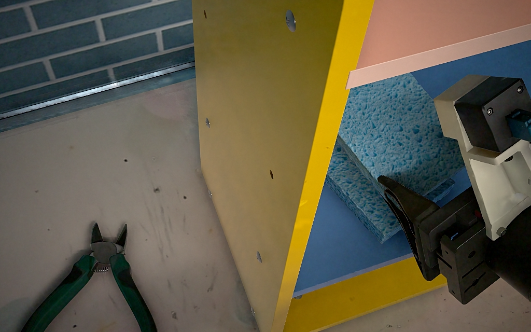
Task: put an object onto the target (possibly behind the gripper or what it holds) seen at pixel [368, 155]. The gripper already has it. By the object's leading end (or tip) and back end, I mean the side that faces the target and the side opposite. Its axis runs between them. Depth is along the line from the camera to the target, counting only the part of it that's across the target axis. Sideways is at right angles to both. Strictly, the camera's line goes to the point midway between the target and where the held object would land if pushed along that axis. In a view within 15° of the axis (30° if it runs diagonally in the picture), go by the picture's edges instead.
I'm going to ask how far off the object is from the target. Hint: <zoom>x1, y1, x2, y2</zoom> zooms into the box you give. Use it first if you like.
<zoom>231, 0, 531, 300</zoom>
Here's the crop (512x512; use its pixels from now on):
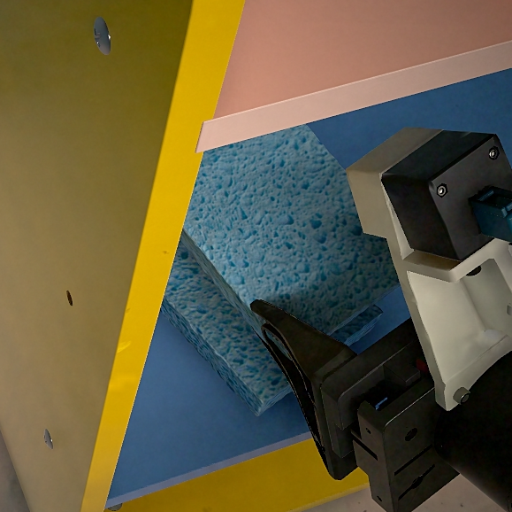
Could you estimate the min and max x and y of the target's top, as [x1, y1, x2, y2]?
[91, 141, 384, 405]
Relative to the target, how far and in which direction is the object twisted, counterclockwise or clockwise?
It's twisted 2° clockwise.
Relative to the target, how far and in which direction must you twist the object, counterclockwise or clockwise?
Twist it 2° counterclockwise.
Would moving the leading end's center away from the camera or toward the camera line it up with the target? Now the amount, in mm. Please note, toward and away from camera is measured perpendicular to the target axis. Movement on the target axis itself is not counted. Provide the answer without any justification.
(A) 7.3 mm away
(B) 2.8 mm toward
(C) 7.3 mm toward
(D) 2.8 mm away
C
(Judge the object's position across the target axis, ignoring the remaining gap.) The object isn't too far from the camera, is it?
Yes, it is.
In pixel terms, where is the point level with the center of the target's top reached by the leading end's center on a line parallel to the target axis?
(248, 255)
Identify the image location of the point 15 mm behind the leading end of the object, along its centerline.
(269, 204)
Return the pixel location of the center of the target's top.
(235, 265)
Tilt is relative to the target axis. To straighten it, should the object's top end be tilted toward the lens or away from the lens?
Away from the lens, 10 degrees.
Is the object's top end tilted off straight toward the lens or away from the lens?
Toward the lens, 10 degrees.
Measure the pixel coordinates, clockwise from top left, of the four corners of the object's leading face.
(114, 162), (244, 76), (417, 274), (284, 371)
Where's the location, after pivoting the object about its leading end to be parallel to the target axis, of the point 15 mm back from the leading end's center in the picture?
(270, 198)
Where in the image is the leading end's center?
(263, 217)
